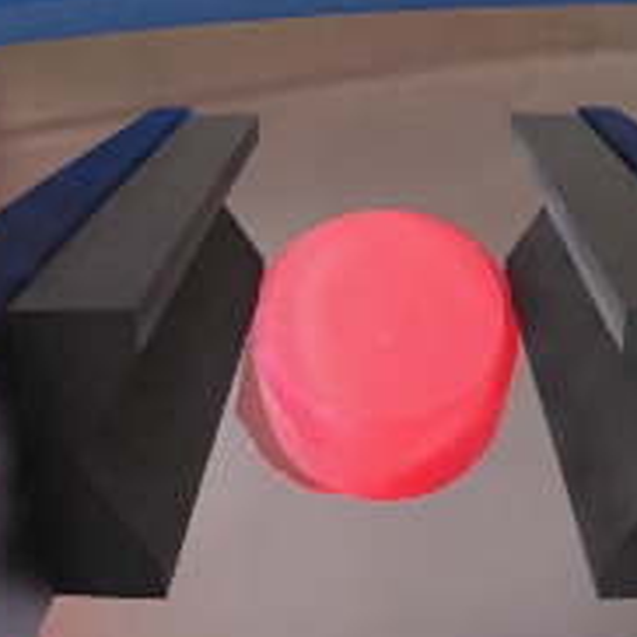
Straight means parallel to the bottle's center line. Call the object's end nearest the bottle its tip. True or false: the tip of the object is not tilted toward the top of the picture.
True
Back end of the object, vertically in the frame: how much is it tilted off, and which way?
22°, up
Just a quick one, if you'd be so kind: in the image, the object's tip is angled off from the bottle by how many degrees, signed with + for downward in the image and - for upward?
+22°
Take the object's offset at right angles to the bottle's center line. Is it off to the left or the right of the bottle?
right
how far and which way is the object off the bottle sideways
7.7 mm right
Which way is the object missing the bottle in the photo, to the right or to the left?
It's missing it to the right.
